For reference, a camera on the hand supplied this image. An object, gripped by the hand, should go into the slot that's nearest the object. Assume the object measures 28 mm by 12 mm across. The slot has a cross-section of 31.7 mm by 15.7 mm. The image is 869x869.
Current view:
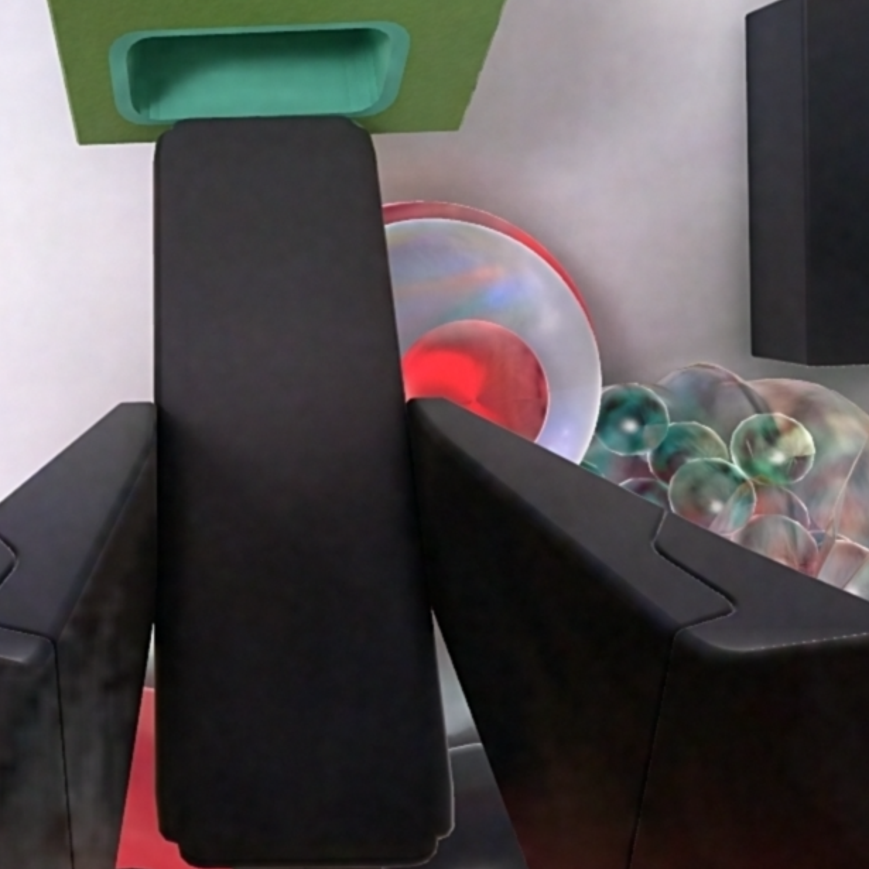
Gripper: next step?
Move the object 9.7 mm closer to the camera. Then slide it straight in.
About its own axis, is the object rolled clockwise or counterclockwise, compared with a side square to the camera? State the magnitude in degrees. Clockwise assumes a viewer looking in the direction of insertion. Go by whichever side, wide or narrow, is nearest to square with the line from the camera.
5 deg clockwise
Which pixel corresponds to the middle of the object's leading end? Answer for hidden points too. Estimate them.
(260, 134)
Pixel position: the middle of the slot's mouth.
(257, 76)
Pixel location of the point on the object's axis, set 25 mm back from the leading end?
(270, 307)
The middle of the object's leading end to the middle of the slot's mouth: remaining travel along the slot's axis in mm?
1.6 mm
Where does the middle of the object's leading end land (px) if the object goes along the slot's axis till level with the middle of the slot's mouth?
(259, 124)
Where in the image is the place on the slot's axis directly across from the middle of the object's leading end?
(258, 86)
